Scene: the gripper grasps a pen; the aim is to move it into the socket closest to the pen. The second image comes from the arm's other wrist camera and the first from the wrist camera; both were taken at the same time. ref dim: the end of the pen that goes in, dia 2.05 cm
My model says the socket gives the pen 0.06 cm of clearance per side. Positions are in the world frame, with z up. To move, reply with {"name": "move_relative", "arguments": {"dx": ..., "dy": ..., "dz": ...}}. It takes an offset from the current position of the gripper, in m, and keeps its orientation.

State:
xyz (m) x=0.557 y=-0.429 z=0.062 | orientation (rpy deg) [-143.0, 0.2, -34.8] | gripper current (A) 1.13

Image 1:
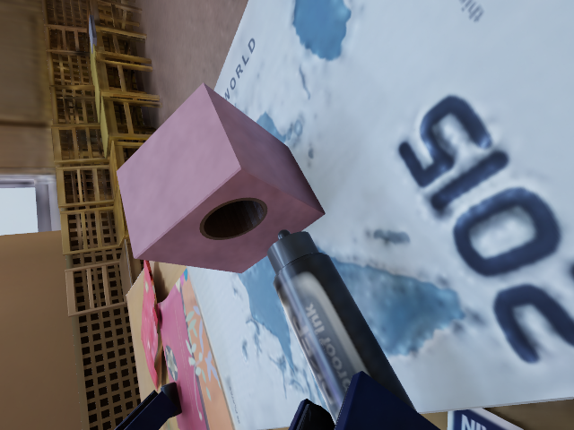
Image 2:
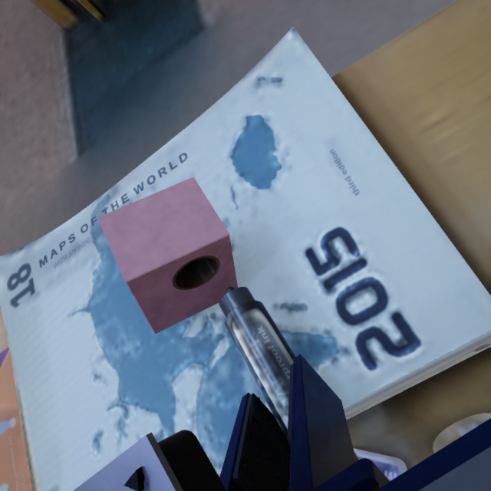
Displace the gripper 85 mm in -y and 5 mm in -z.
{"name": "move_relative", "arguments": {"dx": 0.000, "dy": -0.085, "dz": -0.005}}
